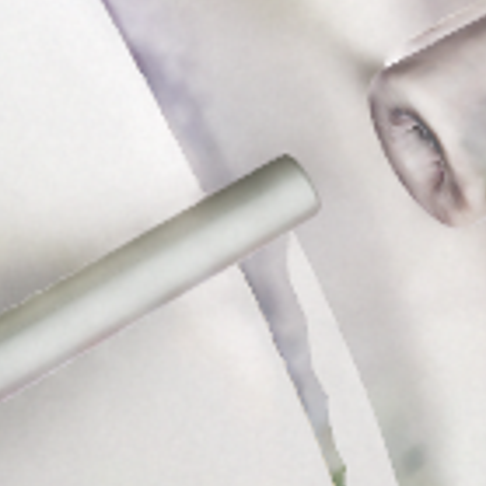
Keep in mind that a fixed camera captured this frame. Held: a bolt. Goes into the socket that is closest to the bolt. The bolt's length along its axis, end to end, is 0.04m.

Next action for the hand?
Tilt the bolt's back end 5.6 degrees toward the camera, pivoting on its leading end. Move the bolt 2.4 mm down in the image and 7.5 mm toward the camera. Then push it straight in.

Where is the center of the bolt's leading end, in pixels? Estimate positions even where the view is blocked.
[305, 181]

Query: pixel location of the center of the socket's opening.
[417, 153]

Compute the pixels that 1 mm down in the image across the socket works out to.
12.3

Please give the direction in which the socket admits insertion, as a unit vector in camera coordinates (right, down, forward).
[0.78, -0.45, 0.44]

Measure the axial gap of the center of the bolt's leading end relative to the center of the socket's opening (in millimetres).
7.1 mm

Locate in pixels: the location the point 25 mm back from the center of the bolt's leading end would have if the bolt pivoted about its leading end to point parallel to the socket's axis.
[24, 332]

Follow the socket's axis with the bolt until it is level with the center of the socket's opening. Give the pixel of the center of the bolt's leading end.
[375, 143]

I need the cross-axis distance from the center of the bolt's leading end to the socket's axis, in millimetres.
7.9 mm
